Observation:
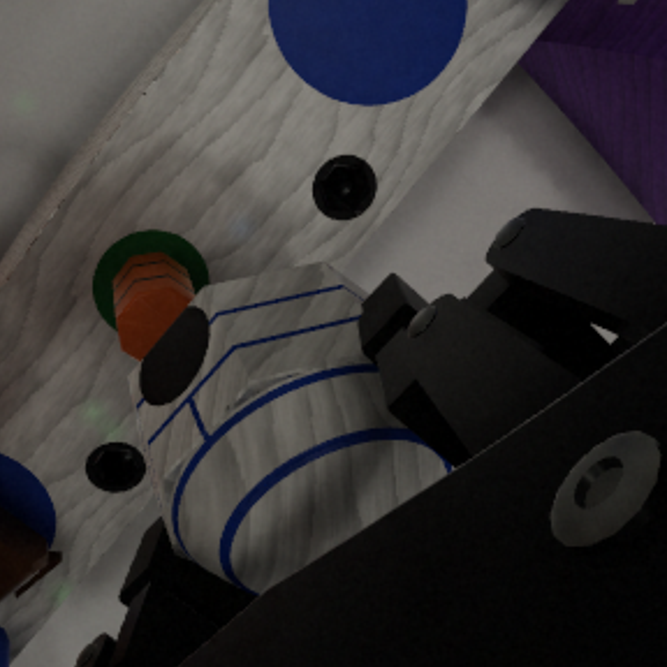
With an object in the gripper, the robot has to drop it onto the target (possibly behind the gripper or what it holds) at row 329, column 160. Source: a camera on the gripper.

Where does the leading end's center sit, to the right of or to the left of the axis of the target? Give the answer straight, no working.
right
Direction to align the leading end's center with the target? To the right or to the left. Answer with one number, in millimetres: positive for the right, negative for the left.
-13
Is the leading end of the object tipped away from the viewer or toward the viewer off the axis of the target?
toward
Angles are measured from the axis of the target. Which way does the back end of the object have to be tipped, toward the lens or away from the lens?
Toward the lens
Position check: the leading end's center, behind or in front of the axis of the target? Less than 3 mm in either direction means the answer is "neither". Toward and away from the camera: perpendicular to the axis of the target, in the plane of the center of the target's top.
neither
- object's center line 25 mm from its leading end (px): (339, 518)
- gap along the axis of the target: 31 mm
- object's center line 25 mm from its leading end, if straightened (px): (318, 491)
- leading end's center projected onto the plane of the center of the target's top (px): (229, 303)
